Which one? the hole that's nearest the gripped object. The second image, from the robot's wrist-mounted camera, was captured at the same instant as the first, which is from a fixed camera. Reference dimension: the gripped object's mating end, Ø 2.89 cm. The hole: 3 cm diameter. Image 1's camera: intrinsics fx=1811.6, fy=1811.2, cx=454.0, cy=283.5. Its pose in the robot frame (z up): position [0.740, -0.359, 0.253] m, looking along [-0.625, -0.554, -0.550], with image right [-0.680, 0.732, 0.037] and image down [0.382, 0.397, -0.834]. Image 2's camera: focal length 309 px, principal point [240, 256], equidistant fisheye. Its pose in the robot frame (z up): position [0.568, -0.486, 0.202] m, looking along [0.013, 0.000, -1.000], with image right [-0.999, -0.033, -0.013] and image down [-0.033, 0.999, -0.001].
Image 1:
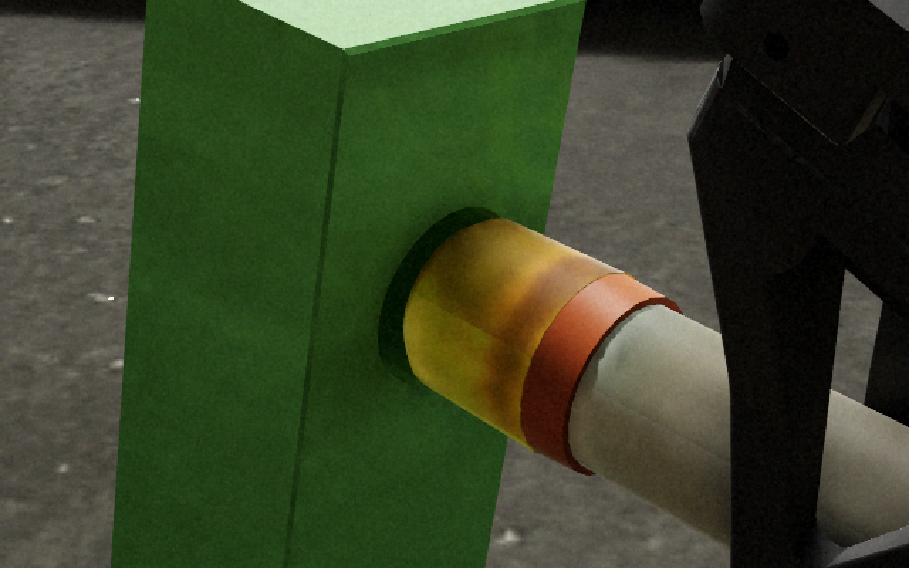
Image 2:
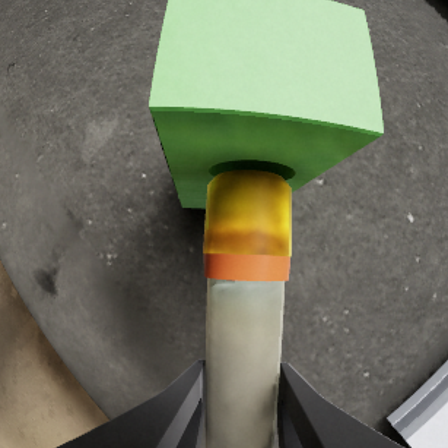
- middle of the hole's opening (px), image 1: [446, 296]
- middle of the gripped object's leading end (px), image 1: [457, 296]
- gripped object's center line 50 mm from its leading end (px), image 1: [723, 439]
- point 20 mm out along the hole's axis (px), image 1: [544, 351]
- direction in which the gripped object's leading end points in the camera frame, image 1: [-0.73, -0.39, 0.56]
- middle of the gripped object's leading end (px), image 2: [249, 179]
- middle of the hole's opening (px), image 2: [252, 173]
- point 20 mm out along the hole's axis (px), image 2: [250, 230]
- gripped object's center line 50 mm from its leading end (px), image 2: [244, 328]
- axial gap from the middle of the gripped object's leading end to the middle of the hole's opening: 2.9 mm
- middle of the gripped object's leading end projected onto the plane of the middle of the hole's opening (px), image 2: [249, 171]
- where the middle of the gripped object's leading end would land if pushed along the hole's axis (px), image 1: [443, 288]
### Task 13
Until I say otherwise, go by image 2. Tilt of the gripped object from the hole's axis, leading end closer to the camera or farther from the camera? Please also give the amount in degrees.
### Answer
farther, 1°
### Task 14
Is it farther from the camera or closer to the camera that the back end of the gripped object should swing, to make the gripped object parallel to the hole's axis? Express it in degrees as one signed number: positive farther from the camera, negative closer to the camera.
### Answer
1
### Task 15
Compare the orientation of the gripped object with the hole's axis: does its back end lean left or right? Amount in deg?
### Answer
0°
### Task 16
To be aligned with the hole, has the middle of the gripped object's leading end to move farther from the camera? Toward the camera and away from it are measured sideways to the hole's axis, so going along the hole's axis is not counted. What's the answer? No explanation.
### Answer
yes
